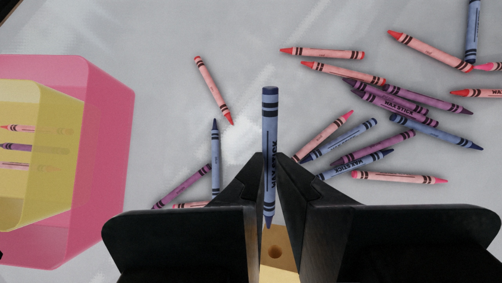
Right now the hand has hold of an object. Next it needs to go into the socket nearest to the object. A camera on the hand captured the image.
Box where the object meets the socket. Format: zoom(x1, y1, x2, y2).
zoom(230, 180, 330, 280)
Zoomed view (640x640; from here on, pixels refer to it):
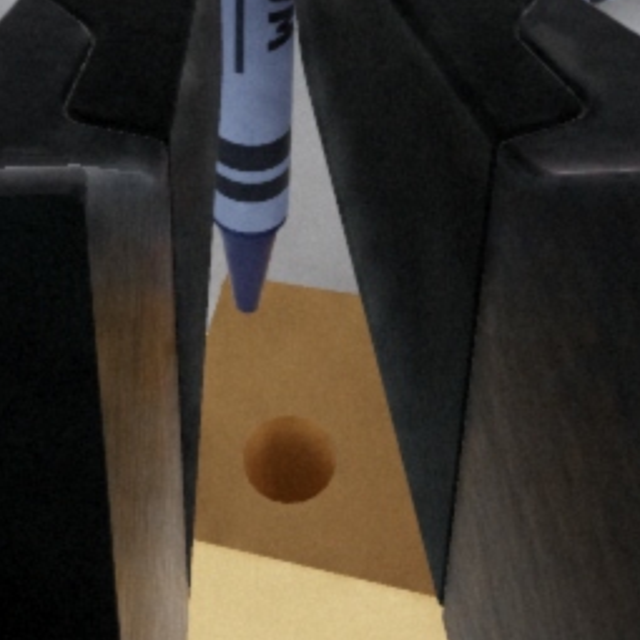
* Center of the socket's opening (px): [289, 458]
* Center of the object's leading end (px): [247, 306]
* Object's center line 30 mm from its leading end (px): [250, 78]
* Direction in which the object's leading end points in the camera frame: [0.03, 0.91, 0.40]
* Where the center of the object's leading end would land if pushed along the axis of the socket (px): [267, 427]
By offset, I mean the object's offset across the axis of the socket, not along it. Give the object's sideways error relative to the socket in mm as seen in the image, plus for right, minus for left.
-1.9 mm
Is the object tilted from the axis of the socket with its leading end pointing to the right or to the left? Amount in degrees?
Left, 7 deg
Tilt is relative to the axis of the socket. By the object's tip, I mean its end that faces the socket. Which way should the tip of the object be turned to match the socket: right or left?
Right
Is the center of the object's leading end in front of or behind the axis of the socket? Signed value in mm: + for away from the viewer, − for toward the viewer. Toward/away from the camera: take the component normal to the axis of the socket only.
4.0
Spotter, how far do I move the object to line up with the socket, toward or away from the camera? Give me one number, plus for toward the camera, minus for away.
+4.0 mm
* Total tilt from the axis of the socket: 7 deg
